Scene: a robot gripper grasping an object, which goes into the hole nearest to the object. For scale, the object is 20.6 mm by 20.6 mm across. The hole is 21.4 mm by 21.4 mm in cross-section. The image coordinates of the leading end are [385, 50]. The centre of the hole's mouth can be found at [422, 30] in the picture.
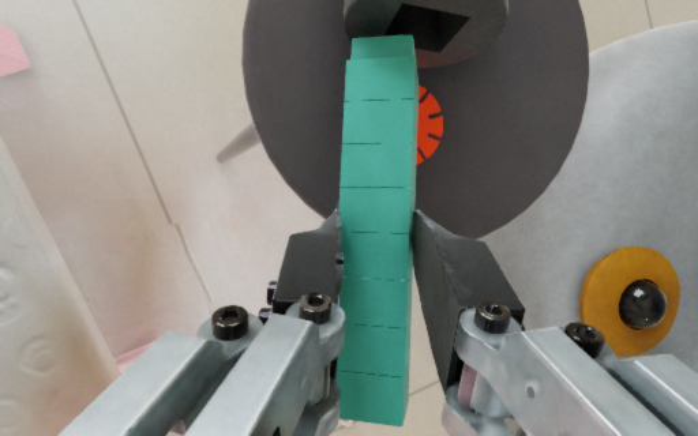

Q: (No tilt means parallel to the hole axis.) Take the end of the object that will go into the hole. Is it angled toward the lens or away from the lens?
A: Toward the lens

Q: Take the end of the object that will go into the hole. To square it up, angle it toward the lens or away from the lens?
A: Away from the lens

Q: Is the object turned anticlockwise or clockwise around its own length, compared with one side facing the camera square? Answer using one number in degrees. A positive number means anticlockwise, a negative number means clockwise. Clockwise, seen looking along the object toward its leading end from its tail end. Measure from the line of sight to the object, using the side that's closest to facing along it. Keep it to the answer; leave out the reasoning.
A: 9

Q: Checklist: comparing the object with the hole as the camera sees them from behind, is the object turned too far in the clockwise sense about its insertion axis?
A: No

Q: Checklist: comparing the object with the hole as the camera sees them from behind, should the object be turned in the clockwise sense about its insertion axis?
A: Yes

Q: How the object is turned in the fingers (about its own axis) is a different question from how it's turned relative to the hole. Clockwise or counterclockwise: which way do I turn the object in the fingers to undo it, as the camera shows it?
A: clockwise

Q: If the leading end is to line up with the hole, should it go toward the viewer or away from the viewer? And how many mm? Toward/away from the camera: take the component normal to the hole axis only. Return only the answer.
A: Toward, 3 mm

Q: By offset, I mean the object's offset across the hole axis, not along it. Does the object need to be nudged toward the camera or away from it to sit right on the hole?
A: Toward it

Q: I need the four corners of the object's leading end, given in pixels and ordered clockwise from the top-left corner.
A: [351, 37], [412, 33], [416, 62], [362, 65]

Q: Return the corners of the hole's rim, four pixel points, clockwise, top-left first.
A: [402, 3], [471, 17], [439, 52], [379, 41]

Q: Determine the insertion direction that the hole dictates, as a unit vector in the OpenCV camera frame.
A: [0.06, -0.99, 0.12]

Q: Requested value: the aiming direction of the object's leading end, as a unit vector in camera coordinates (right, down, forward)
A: [0.05, -0.99, 0.10]

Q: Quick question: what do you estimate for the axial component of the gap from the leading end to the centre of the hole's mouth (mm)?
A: 5 mm

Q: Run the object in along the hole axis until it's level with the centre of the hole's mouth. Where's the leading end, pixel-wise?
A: [386, 36]

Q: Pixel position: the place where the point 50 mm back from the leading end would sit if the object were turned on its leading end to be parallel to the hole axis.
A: [378, 203]

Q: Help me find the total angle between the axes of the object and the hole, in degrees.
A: 2 degrees
